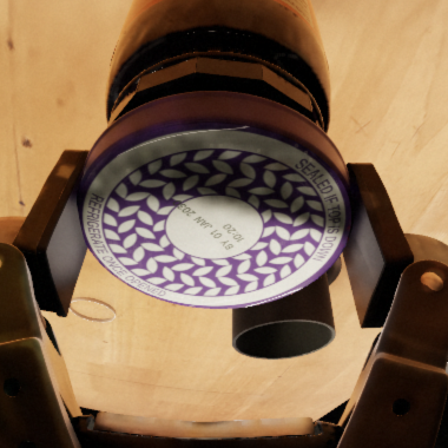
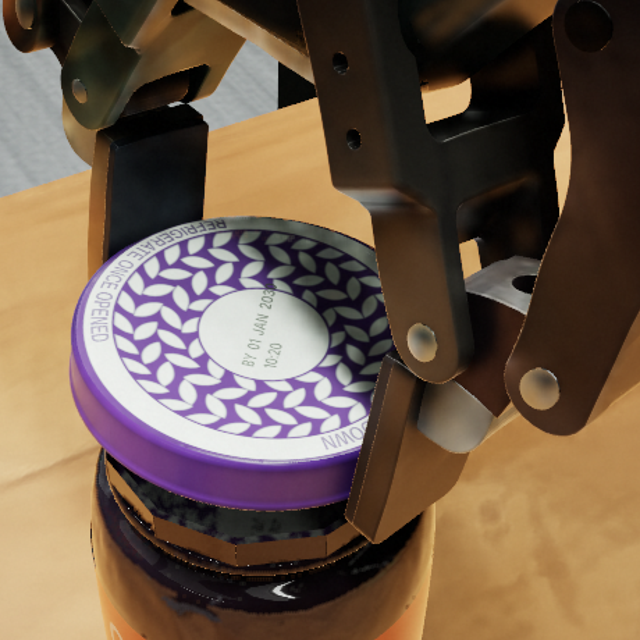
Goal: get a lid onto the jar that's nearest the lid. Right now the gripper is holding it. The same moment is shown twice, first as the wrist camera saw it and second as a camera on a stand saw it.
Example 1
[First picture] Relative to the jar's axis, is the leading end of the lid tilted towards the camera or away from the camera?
away

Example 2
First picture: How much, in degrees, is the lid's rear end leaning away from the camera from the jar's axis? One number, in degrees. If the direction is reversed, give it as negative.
-6

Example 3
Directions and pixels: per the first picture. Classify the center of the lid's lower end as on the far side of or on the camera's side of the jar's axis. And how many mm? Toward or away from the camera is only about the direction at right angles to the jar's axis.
far side, 0.8 mm

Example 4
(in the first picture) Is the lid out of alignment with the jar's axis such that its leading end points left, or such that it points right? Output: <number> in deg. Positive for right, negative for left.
-1

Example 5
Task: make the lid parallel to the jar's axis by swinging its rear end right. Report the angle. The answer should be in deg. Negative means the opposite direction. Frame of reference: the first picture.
-1

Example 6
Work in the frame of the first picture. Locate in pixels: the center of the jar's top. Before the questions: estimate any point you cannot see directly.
(215, 165)

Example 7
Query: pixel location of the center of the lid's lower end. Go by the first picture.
(215, 205)

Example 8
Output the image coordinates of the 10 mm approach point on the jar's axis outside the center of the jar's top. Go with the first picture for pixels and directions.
(213, 193)

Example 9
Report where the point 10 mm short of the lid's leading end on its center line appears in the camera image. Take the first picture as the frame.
(214, 234)

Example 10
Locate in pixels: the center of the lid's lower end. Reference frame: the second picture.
(261, 367)

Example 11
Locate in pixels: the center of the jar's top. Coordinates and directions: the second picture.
(263, 411)

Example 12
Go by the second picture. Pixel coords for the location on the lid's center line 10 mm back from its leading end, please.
(265, 325)

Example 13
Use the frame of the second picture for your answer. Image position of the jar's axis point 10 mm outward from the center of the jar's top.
(263, 375)

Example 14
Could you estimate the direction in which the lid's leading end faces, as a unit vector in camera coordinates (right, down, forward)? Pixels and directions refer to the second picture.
[-0.13, 0.73, 0.67]

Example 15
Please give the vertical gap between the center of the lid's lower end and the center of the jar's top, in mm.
13.2 mm

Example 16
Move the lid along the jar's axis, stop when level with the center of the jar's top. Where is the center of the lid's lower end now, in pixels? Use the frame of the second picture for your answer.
(262, 415)

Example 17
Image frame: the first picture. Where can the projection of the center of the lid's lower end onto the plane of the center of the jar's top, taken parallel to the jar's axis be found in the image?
(217, 167)

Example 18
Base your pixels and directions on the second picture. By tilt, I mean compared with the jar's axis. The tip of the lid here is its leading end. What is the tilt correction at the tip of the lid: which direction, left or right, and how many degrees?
Right, 5°

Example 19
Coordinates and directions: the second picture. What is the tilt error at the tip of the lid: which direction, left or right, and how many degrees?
Left, 5°
